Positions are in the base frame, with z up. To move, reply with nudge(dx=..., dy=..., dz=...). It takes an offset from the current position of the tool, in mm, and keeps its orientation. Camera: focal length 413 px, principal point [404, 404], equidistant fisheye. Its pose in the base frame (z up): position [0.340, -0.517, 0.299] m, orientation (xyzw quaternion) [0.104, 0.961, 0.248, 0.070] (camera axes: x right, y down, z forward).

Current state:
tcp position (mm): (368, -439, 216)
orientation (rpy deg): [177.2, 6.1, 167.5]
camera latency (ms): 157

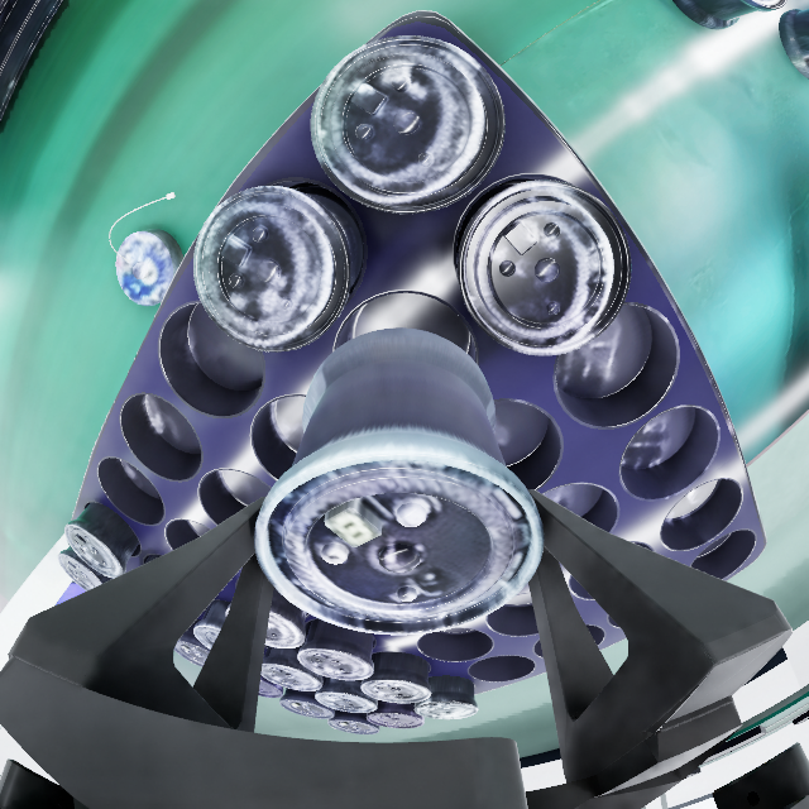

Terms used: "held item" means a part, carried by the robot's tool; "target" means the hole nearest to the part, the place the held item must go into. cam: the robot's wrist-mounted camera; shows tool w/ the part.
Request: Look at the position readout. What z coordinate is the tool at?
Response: 216
